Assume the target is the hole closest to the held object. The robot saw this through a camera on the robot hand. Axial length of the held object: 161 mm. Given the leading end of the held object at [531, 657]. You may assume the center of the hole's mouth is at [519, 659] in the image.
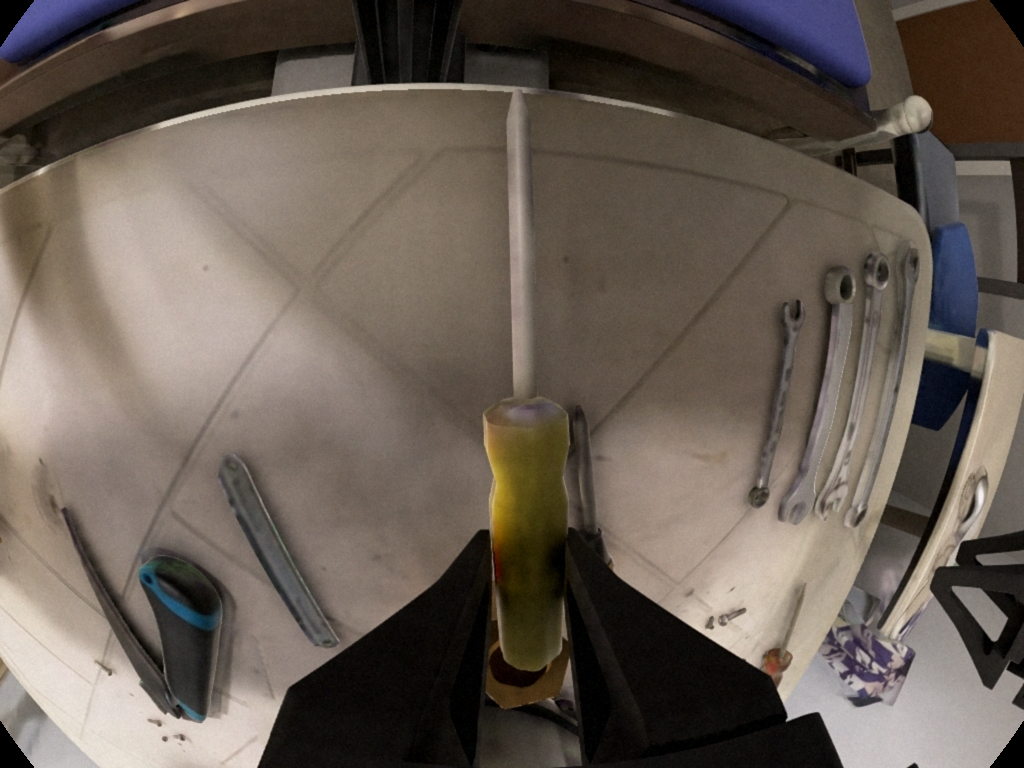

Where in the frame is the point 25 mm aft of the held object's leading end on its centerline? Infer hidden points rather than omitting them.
[530, 607]
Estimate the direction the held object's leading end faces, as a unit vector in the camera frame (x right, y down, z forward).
[0.03, 0.97, 0.26]
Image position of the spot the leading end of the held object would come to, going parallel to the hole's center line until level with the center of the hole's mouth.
[530, 658]
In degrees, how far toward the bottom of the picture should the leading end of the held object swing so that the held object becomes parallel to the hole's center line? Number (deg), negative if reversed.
-30.9
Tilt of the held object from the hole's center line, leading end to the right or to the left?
Right
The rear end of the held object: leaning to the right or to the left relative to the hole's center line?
Left
